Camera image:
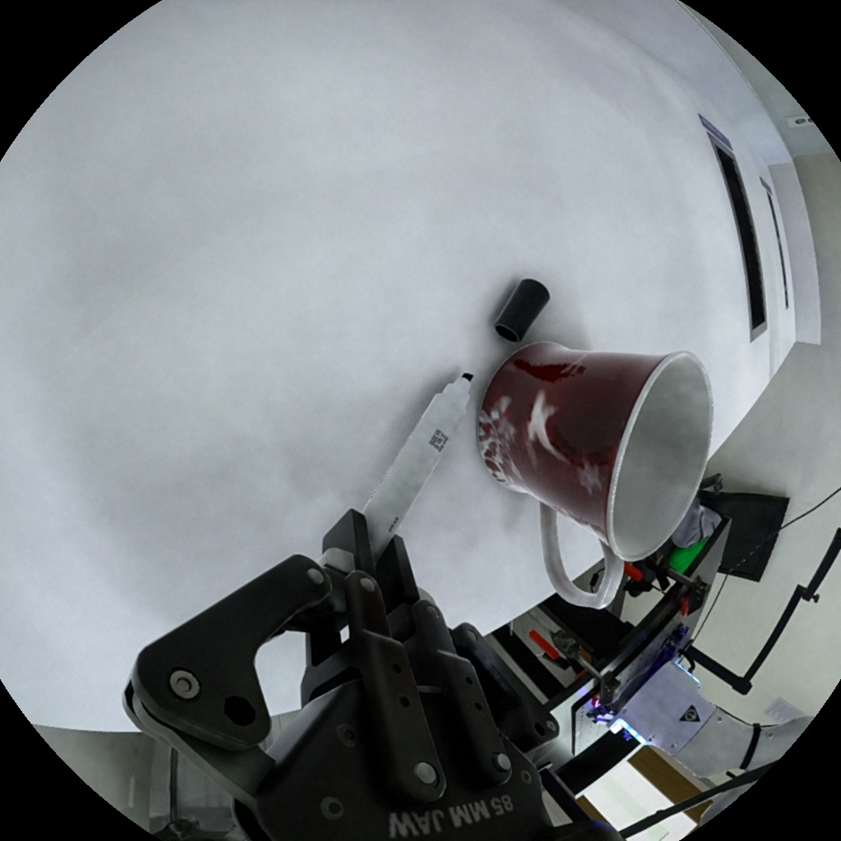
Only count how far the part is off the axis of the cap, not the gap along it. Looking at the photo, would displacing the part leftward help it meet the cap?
No
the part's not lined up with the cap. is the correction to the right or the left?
to the right
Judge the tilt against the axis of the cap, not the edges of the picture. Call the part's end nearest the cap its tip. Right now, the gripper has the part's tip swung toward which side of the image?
Left
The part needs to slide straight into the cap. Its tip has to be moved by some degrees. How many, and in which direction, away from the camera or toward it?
15 degrees, toward the camera.
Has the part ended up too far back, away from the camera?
No
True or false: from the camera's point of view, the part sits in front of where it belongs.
True
